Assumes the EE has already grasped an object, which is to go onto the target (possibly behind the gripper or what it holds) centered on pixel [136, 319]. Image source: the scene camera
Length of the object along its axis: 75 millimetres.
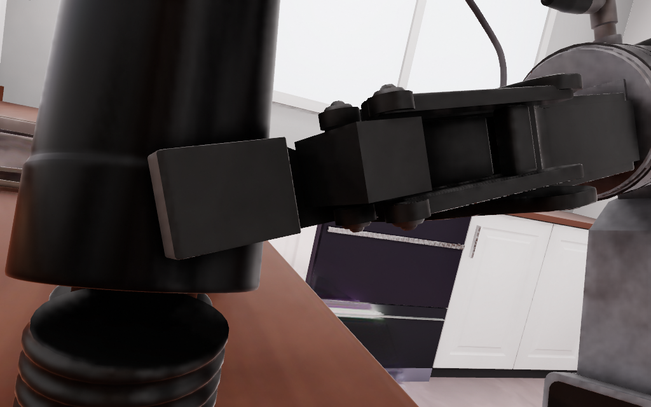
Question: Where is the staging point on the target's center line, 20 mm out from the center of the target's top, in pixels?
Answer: (153, 217)
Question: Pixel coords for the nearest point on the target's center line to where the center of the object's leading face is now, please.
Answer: (142, 281)
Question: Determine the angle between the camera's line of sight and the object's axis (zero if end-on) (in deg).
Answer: 86°
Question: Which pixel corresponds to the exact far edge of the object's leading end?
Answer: (145, 275)
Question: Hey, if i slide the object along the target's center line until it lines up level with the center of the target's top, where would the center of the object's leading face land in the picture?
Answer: (137, 319)
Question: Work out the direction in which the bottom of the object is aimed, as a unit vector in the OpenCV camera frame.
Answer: [-0.08, 0.99, -0.13]
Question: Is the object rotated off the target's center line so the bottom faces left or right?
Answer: Right
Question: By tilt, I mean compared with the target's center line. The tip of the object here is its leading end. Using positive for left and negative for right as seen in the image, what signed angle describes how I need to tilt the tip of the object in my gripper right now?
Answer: 2°
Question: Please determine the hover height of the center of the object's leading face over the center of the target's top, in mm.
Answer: 8 mm
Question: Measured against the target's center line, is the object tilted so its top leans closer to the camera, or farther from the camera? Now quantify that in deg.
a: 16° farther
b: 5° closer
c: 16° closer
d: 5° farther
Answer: a
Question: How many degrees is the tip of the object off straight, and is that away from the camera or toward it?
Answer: 16°, toward the camera
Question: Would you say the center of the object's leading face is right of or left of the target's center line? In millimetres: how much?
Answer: 0 mm
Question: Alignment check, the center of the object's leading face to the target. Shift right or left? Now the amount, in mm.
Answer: 0 mm
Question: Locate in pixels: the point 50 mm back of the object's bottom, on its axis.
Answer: (176, 32)
